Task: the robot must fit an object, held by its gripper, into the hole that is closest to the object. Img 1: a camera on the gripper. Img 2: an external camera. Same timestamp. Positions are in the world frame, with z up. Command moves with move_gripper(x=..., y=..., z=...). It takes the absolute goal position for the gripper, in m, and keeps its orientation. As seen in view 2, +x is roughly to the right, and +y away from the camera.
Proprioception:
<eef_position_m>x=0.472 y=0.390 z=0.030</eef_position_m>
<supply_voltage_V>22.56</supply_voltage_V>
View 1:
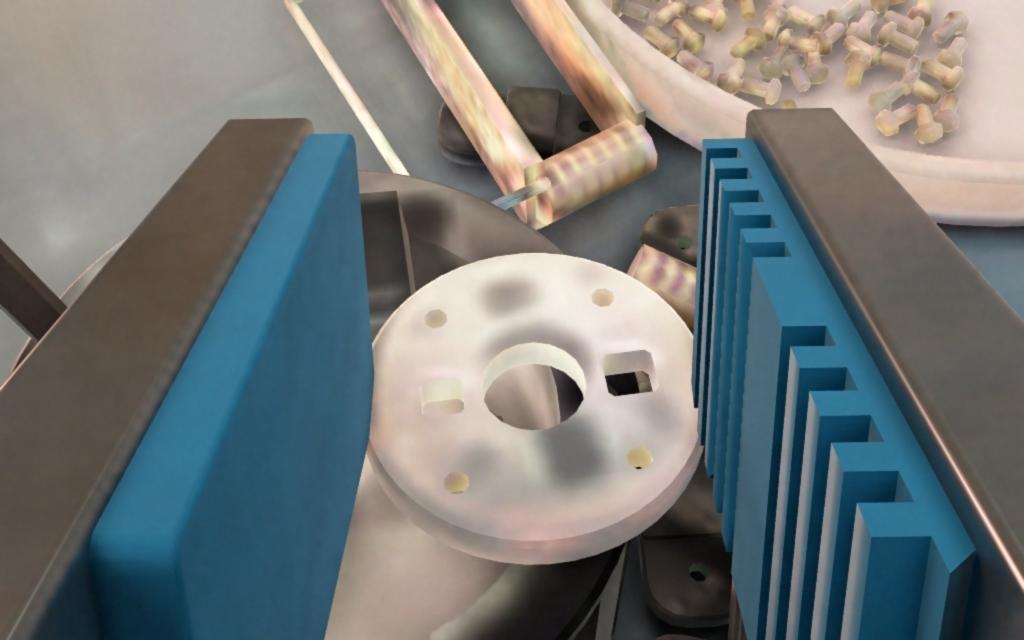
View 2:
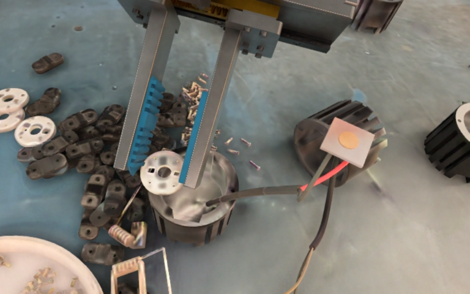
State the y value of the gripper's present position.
0.390 m
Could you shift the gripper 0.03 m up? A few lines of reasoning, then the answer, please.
Now at x=0.472 y=0.390 z=0.030
Move by x=0.000 y=0.000 z=0.030
x: 0.472 + 0.000 = 0.472
y: 0.390 + 0.000 = 0.390
z: 0.030 + 0.030 = 0.060
Answer: move_gripper(x=0.472, y=0.390, z=0.060)
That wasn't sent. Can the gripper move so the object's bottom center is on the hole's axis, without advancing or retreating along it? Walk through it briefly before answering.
Now at x=0.472 y=0.390 z=0.030
Move by x=0.017 y=-0.003 z=0.000
x: 0.472 + 0.017 = 0.489
y: 0.390 - 0.003 = 0.387
z: 0.030 + 0.000 = 0.030
Answer: move_gripper(x=0.489, y=0.387, z=0.030)
